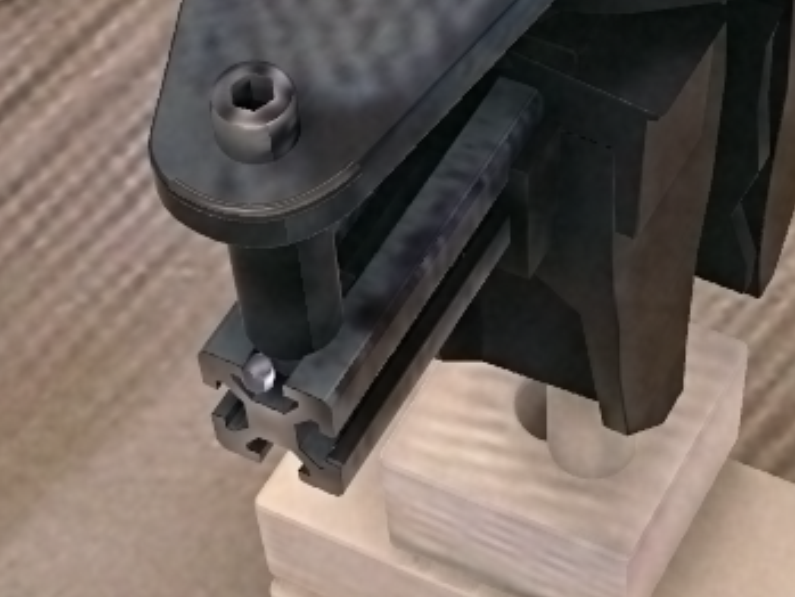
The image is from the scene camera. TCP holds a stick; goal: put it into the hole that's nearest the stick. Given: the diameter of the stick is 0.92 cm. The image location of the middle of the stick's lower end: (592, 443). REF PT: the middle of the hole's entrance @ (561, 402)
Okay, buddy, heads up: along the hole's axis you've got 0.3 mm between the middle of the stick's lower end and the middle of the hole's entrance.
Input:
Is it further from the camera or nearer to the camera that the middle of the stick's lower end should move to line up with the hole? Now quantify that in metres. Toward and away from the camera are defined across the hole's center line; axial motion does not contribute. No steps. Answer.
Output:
0.005 m further
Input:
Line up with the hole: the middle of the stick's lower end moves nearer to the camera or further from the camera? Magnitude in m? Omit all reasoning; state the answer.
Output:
0.005 m further
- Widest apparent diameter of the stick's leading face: 90 px
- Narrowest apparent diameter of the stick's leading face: 73 px
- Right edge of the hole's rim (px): (608, 402)
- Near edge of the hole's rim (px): (561, 440)
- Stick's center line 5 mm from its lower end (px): (593, 414)
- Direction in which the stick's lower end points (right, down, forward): [0.07, 0.51, 0.86]
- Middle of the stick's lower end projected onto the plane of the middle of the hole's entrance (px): (592, 445)
